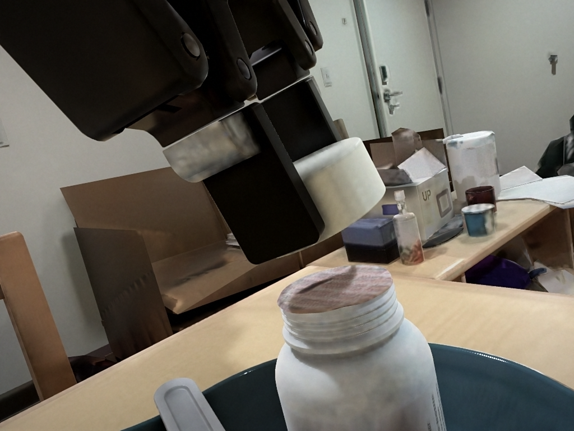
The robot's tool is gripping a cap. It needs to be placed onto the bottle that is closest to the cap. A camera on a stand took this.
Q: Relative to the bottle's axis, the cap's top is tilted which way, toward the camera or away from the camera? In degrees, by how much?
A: Toward, 2 degrees
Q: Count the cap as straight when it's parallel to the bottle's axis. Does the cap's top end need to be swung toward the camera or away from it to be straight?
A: The top end needs to be swung away from the camera.
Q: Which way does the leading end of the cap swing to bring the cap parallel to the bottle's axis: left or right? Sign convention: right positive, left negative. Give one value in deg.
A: -15
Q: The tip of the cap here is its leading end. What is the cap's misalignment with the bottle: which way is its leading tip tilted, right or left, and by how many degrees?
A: Right, 15 degrees
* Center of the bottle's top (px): (335, 285)
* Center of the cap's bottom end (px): (319, 220)
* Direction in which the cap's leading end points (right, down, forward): [0.47, 0.86, 0.20]
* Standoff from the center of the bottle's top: 21.6 mm
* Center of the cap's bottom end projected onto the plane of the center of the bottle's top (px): (333, 286)
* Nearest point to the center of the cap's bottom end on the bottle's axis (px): (320, 219)
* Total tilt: 15 degrees
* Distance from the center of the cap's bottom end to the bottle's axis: 0.4 mm
